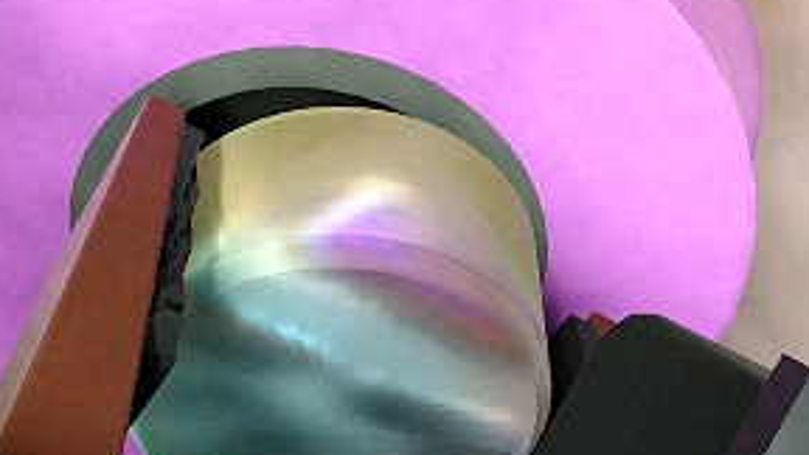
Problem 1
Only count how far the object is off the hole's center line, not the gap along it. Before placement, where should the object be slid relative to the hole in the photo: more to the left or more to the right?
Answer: It should be slid more to the left.

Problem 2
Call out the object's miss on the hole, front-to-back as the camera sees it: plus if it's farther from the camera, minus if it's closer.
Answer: -1.6 mm

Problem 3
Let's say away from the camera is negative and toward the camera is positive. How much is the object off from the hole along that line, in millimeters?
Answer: +1.6 mm

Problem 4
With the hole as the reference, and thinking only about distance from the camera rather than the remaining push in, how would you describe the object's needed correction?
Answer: Further from the camera

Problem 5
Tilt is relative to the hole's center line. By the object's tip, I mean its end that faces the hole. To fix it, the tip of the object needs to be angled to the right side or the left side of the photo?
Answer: It needs to be angled to the right side.

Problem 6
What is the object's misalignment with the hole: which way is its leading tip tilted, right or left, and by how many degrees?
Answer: Left, 4 degrees

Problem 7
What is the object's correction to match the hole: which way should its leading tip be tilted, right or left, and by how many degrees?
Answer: Right, 4 degrees
